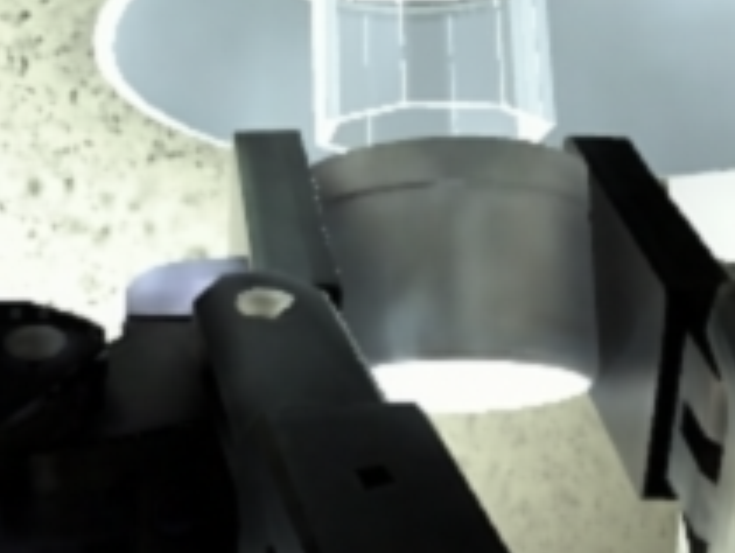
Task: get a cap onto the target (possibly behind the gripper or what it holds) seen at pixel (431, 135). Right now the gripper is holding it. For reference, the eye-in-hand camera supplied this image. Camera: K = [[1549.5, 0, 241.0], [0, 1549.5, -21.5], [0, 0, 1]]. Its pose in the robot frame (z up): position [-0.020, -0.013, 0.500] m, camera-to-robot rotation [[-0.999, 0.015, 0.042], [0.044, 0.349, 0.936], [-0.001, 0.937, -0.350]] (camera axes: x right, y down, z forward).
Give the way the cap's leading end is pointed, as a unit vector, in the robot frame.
[0.01, 0.08, -1.00]

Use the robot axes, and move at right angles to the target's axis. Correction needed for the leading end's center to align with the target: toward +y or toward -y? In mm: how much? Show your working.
Move to the right ≈ -0.4 mm, along [-1.00, -0.08, 0.00]
Move away from the viewer ≈ 1.9 mm, along [-0.08, 1.00, 0.00]
y: -0.4 × -0.08 + 1.9 × 1.0 = 1.9 mm
Final answer: +y, 1.9 mm

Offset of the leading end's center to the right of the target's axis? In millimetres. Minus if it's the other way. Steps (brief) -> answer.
Leading end at (437, 183), target at (431, 135)
Gap along the axis ≈ 5.7 mm
Pushed straight on, it lands at (435, 131)
Its miss has a component of 3.8 px to the right
Scale that way ≈ 9.27 px/mm
Offset = 3.8 / 9.27 = 0.4 mm
Final answer: 0.4

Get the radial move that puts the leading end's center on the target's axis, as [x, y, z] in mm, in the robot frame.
[0.3, 1.9, 0.0]

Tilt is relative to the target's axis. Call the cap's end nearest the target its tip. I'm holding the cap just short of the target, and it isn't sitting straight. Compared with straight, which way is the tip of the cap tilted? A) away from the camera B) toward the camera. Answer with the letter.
A

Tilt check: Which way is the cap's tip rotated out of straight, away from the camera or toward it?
The tip is rotated 5° away from the camera.

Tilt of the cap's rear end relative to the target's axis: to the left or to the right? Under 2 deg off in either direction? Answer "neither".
neither

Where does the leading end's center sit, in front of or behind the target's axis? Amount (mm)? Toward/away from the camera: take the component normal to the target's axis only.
in front, 1.9 mm

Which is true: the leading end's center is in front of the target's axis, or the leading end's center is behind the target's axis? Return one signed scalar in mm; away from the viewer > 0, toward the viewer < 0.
-1.9

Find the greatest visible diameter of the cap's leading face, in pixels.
299 px

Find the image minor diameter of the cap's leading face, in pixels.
90 px

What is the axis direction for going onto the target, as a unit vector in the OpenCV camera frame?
[0.00, -0.94, 0.35]

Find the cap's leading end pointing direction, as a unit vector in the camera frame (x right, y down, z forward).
[0.00, -0.90, 0.43]

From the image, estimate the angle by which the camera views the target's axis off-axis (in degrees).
75 deg

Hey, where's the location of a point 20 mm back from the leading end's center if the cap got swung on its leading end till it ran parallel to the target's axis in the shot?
(446, 375)
